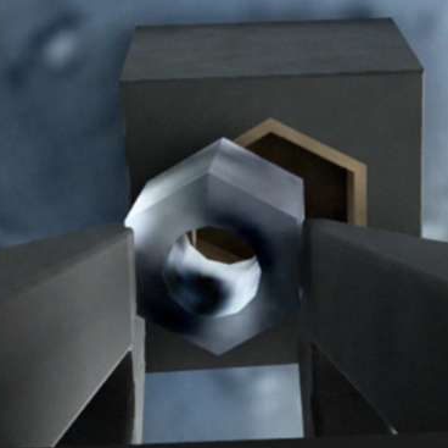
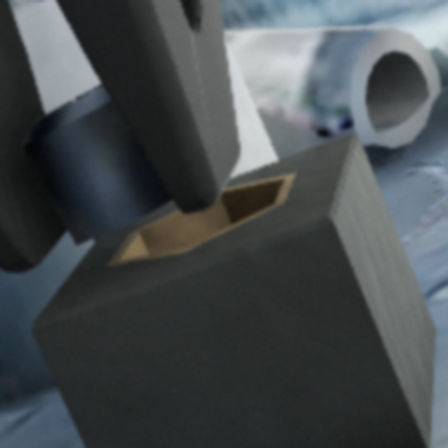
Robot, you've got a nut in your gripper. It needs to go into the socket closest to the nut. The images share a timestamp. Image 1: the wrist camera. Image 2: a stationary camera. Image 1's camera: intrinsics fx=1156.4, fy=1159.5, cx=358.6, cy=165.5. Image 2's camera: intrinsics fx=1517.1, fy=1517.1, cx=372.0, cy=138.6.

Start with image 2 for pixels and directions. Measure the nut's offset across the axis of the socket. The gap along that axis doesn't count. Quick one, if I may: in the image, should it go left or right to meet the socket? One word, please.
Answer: right

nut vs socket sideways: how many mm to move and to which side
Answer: 4.0 mm, right

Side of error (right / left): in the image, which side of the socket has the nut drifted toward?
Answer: Left

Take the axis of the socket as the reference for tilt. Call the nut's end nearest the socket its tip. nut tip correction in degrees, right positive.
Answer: -5

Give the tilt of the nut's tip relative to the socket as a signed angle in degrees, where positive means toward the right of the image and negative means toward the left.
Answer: +5°

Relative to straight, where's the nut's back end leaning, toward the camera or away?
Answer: It's leaning away from the camera.

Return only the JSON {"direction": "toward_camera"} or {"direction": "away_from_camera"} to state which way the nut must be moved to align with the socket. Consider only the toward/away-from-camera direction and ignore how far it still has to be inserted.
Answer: {"direction": "toward_camera"}

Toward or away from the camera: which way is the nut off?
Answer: Away from the camera

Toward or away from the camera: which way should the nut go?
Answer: Toward the camera
